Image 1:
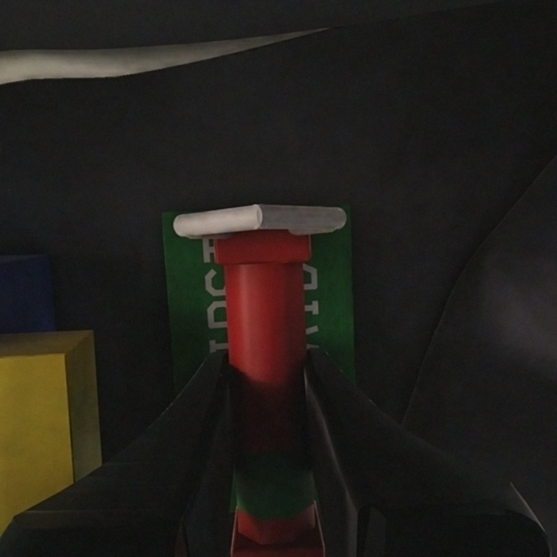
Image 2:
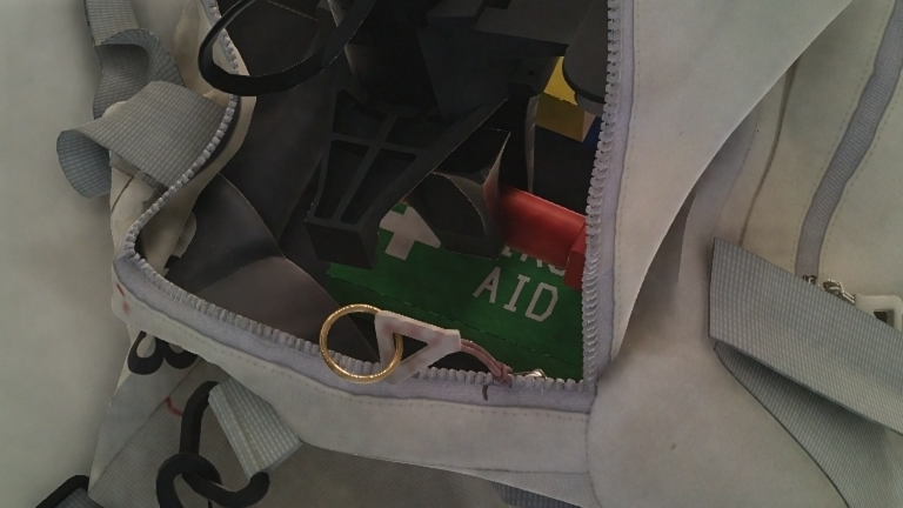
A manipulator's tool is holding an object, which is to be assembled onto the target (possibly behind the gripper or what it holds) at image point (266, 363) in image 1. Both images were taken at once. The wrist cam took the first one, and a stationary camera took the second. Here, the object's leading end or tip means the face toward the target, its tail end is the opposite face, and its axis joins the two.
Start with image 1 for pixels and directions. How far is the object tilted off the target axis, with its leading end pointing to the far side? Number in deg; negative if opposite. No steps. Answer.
6
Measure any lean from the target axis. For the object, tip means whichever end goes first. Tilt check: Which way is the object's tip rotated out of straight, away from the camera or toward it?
The tip is rotated 6° away from the camera.
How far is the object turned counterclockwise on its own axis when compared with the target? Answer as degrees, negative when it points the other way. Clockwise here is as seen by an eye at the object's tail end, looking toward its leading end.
0
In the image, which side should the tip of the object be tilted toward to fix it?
Left
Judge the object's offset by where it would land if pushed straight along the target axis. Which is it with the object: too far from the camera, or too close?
Too close to the camera, 1.0 mm.
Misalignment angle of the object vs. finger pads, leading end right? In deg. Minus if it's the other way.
0
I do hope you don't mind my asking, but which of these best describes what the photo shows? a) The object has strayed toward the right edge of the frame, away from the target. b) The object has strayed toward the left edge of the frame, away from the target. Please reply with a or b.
b
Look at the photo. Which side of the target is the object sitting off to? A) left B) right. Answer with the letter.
A
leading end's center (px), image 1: [269, 382]
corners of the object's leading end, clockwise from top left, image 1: [221, 220], [301, 217], [316, 537], [238, 542]
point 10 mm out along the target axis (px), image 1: [270, 373]
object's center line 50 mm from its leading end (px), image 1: [272, 460]
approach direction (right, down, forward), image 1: [-0.13, -0.11, 0.98]
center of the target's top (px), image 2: [483, 254]
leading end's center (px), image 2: [486, 226]
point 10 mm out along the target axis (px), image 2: [483, 240]
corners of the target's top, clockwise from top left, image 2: [390, 144], [642, 234], [581, 368], [324, 274]
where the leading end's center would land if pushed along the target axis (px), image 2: [486, 252]
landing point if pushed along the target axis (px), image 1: [262, 362]
